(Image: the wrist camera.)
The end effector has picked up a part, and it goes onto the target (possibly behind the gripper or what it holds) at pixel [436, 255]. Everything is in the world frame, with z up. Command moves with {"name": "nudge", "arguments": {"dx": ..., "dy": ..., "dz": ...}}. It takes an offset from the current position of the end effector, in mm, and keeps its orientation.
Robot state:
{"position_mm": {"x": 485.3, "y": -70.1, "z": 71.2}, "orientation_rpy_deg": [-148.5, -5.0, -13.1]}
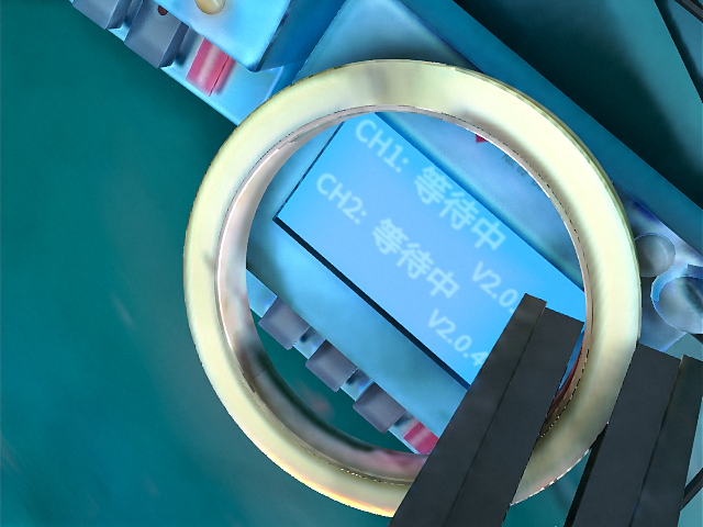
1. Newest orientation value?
[-148.5, -5.0, -13.1]
